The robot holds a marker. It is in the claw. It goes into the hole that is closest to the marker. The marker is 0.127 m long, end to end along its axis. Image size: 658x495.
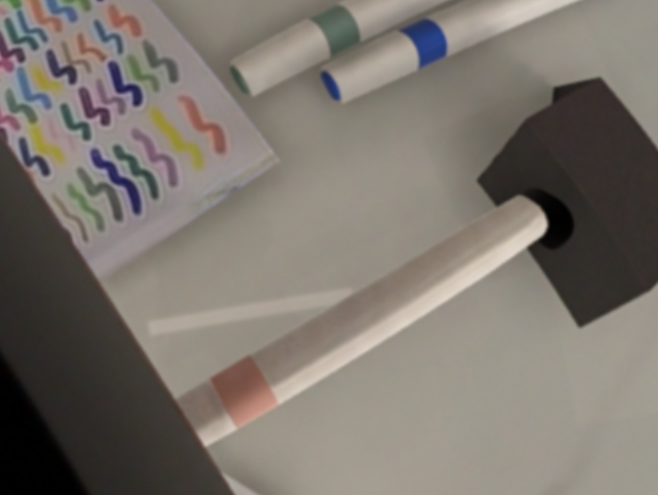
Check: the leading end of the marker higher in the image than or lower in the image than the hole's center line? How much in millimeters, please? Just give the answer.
higher, 2.9 mm

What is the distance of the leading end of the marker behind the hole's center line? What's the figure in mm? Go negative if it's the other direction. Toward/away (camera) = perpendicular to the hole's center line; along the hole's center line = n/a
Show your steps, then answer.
Leading end at (533, 215), hole at (547, 218)
Gap along the axis ≈ 10.9 mm
Pushed straight in, it lands at (555, 199)
Its miss has a component of 17.2 px toward the viewer
Scale that way ≈ 2.37 px/mm
Offset = 17.2 / 2.37 = 7.3 mm
Answer: -7.3

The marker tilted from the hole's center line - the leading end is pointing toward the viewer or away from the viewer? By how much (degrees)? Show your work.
Leading end at (533, 215)
50 mm back along its center line: (386, 307)
If it were straight, that would be at (402, 305)
The difference has a component of 17.9 px away from the viewer
At about 1.93 px/mm, that's 17.9 / 1.93 = 9.3 mm
Its back end leans asin(9.3 / 50) = 11° that way, so its leading end points toward the viewer
Answer: toward, 11°

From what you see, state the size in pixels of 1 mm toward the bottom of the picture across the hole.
3.6

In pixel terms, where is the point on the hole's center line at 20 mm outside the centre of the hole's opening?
(505, 248)
